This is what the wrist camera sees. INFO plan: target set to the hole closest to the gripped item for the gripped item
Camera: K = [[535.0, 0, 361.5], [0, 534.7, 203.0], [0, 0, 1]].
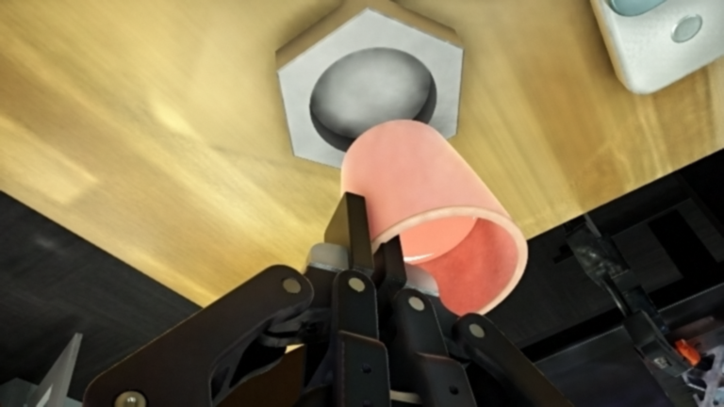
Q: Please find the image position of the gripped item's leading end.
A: (394, 164)

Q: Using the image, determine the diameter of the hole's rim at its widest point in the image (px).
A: 129

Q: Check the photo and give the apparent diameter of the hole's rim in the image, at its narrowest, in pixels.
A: 106

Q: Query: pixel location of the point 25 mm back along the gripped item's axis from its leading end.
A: (409, 201)

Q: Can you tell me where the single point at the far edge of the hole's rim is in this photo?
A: (386, 152)

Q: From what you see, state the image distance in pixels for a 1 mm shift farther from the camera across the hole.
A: 1.9

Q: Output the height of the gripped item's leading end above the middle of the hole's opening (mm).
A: 17.3

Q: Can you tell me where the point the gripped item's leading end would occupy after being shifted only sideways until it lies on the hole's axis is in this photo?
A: (380, 130)

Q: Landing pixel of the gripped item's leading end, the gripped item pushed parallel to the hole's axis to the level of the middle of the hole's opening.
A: (387, 140)

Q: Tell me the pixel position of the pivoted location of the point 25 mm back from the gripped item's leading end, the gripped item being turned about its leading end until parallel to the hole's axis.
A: (405, 205)

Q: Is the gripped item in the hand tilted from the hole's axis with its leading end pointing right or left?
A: left

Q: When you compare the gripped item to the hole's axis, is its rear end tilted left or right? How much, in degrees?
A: 4.0° right

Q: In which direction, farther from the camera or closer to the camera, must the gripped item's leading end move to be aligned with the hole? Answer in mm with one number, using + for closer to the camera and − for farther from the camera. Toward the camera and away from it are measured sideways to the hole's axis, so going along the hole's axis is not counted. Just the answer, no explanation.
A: 20.4

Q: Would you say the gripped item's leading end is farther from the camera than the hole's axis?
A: yes

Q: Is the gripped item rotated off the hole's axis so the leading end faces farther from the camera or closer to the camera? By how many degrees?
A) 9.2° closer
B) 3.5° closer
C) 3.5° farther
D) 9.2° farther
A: C

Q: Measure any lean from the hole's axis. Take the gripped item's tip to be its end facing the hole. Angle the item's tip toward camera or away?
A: toward
